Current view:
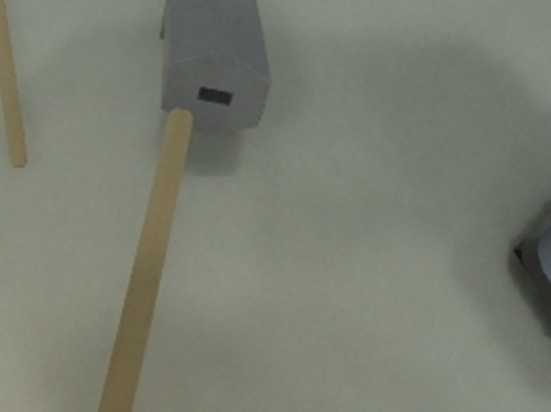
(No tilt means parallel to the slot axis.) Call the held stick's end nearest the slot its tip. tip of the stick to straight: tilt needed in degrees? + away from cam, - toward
+2°
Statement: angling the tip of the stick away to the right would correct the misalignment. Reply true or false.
false
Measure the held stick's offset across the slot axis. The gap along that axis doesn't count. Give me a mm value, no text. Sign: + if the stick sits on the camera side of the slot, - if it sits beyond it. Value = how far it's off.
6
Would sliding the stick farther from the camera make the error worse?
No
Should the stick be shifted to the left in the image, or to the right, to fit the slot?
It should be shifted to the right.
